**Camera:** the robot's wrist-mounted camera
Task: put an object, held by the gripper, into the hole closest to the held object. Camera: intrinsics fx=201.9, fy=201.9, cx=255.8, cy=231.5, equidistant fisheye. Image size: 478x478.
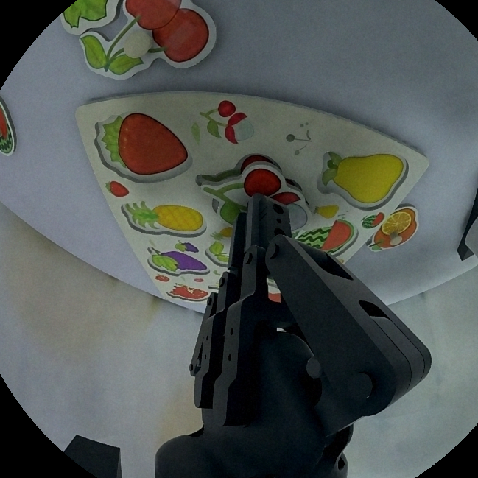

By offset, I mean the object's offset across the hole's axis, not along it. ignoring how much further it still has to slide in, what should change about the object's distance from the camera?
make it closer
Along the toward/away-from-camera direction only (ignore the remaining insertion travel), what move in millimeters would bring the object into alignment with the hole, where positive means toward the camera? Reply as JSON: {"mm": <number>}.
{"mm": 3.4}
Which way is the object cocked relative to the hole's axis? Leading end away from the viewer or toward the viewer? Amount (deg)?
toward, 1°
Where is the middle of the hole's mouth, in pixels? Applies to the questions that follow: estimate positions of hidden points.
[256, 200]
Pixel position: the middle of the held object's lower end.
[260, 205]
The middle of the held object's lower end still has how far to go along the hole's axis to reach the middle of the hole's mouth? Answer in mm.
1.2 mm
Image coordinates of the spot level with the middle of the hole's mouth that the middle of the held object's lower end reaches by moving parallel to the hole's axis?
[260, 203]
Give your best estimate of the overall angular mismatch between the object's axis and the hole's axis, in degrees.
1°
